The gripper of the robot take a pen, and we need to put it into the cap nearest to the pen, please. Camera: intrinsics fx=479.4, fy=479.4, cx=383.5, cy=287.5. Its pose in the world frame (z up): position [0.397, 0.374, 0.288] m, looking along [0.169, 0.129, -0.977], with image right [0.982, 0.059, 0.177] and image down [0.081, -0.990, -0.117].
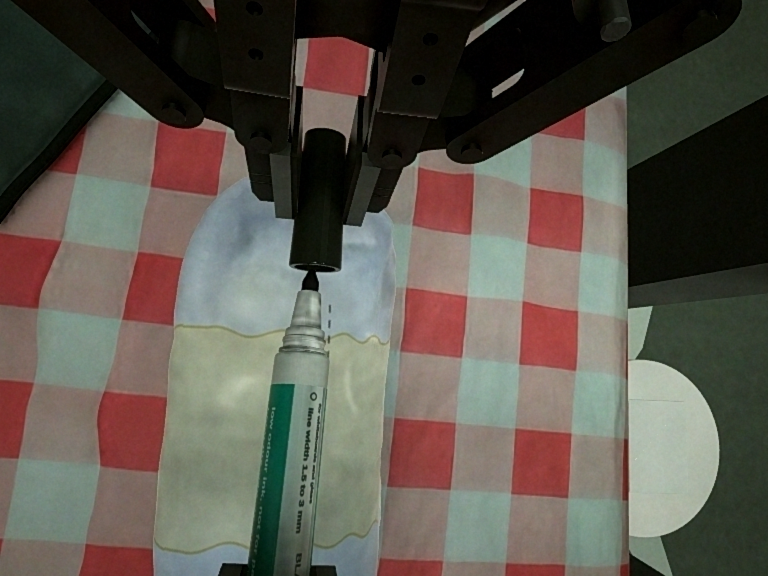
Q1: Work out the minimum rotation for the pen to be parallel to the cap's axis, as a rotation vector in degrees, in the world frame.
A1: [11, 0, 2]
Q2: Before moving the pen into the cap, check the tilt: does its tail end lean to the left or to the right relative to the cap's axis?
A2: Left
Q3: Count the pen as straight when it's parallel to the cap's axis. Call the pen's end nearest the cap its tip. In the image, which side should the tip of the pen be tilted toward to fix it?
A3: Left
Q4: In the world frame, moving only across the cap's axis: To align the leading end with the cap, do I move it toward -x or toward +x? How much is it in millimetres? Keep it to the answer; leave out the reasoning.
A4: 1.0 mm +x
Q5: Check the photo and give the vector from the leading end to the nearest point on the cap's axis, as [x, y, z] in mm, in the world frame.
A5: [1.0, 0.0, -3.5]
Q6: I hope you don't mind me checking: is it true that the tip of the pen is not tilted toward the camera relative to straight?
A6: Yes
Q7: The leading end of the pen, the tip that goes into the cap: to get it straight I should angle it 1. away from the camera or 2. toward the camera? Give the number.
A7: 2
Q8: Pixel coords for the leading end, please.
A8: (312, 269)
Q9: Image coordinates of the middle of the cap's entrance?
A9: (315, 268)
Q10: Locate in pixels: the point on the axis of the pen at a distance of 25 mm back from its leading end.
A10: (303, 350)
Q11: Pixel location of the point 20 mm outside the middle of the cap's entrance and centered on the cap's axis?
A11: (310, 332)
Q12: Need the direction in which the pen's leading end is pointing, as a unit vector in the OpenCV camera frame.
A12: [0.05, -0.95, 0.32]
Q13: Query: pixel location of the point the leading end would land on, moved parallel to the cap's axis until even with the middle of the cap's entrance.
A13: (312, 266)
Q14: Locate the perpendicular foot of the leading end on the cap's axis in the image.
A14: (314, 271)
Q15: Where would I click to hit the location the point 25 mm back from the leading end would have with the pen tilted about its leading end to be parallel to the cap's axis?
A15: (305, 352)
